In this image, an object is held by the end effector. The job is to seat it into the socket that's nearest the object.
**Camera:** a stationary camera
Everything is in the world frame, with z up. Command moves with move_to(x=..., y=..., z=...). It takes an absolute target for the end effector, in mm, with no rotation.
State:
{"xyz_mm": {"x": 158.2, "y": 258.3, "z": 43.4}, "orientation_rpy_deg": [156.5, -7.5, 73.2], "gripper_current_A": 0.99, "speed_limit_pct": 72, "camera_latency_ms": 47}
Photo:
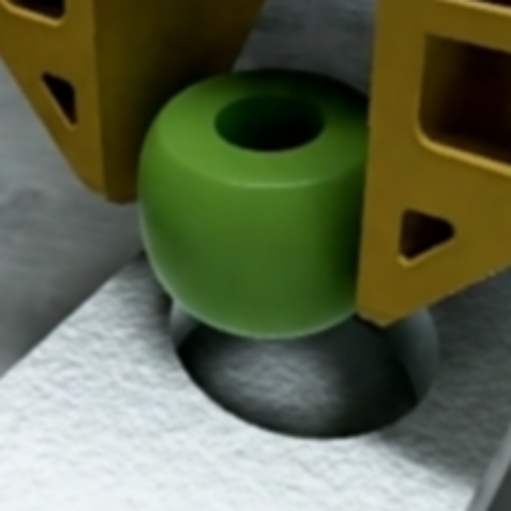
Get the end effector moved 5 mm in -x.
move_to(x=153.2, y=258.3, z=43.4)
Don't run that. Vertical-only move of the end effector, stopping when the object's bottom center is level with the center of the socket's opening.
move_to(x=158.2, y=258.3, z=36.5)
